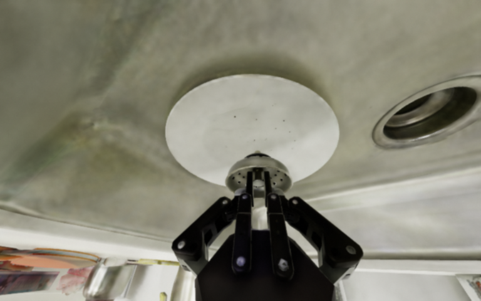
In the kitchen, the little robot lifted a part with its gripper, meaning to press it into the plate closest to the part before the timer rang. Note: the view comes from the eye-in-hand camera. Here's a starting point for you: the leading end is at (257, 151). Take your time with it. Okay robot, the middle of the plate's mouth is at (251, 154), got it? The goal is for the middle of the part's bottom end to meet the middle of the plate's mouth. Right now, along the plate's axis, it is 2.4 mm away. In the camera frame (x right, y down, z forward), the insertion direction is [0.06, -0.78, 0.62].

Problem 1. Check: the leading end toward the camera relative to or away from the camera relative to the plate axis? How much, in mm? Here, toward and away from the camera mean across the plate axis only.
Can't tell exactly from this view: somewhere between 15.0 mm toward and 4.0 mm toward. A closer look or another angle would help.
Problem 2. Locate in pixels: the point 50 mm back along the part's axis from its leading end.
(258, 184)
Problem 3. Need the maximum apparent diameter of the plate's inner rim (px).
161 px
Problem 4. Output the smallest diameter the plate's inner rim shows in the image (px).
106 px
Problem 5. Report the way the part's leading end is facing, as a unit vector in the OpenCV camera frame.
[0.05, -0.77, 0.64]
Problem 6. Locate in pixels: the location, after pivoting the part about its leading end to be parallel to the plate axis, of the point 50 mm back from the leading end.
(257, 184)
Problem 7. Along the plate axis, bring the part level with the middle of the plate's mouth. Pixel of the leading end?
(257, 150)
